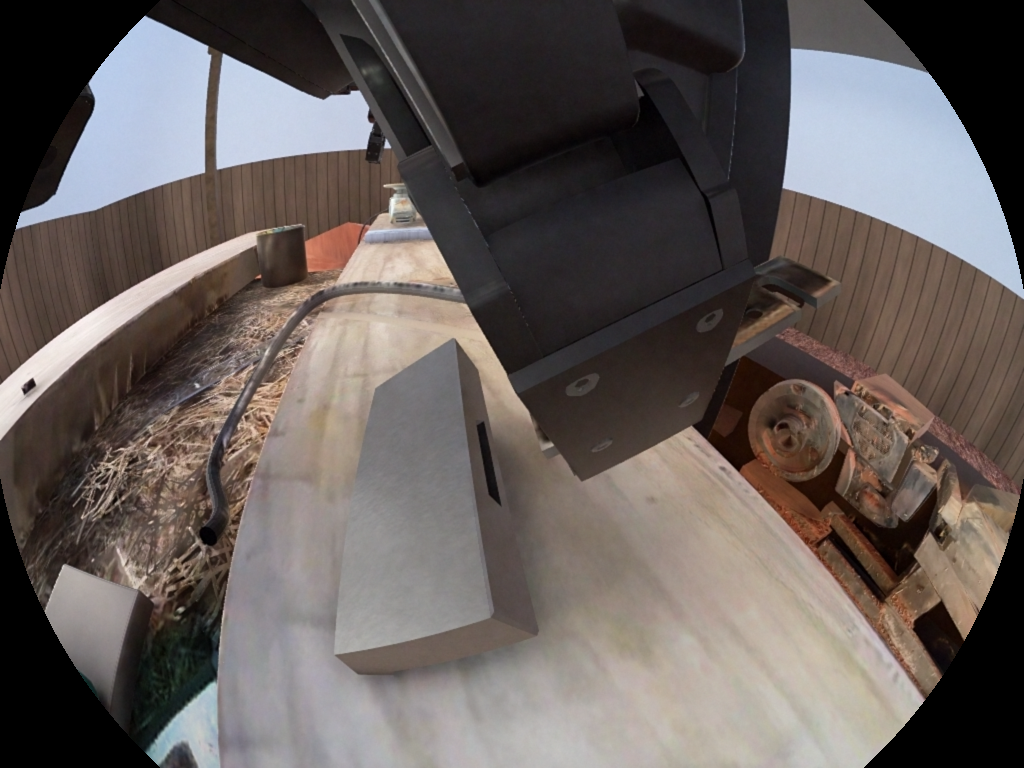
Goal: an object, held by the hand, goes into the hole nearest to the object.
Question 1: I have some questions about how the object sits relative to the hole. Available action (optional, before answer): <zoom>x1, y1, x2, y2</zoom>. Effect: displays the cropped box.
<zoom>440, 190, 940, 690</zoom>
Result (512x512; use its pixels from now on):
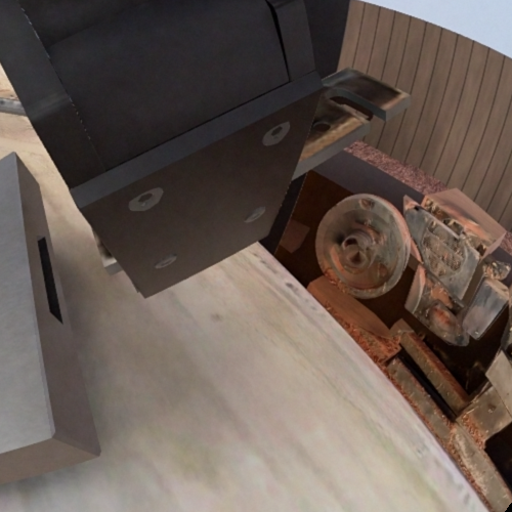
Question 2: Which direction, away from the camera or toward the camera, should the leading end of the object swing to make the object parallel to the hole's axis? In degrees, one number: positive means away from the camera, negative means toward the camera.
1
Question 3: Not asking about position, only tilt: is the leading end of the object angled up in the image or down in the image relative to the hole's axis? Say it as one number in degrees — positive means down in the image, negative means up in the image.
-3
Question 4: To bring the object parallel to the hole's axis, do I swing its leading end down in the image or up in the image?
Down
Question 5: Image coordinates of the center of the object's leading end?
(92, 229)
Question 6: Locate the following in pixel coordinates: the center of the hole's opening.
(47, 269)
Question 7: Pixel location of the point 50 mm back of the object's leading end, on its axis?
(288, 127)
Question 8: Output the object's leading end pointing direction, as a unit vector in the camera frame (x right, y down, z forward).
[-0.88, 0.45, 0.12]
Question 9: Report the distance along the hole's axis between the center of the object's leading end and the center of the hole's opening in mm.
13 mm
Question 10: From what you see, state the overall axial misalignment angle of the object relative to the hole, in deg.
3°
